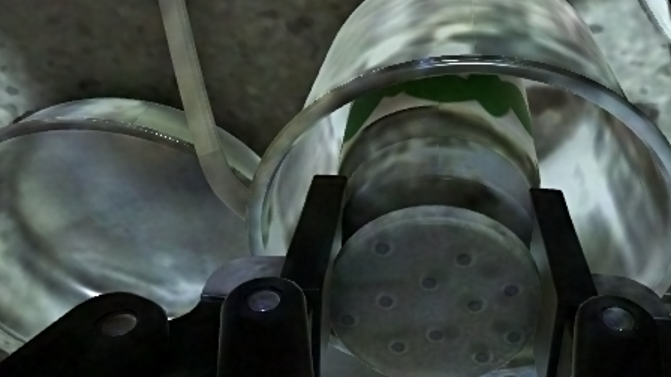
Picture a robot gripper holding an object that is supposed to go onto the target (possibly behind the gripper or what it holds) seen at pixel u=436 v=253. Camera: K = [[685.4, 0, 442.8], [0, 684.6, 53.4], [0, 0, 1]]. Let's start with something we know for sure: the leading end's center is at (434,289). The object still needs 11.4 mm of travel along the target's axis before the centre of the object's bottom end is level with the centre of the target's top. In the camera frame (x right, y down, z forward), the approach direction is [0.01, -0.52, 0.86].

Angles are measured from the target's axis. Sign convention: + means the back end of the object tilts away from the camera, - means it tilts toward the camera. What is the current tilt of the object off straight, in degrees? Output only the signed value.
-7
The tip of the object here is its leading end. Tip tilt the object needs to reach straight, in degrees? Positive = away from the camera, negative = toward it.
-7°
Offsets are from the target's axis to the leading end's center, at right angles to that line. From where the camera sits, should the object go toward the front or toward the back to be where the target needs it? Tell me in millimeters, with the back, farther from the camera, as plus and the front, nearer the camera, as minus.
+2.9 mm
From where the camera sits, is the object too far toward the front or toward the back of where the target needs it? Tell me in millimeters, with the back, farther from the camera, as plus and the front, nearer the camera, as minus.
-2.9 mm
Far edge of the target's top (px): (434,319)
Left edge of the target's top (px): (334,250)
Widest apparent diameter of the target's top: 203 px
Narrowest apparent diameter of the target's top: 142 px
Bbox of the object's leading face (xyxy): [329, 202, 540, 365]
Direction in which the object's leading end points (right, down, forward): [0.00, -0.40, 0.91]
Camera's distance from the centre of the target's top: 14.4 cm
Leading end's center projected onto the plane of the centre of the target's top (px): (436,242)
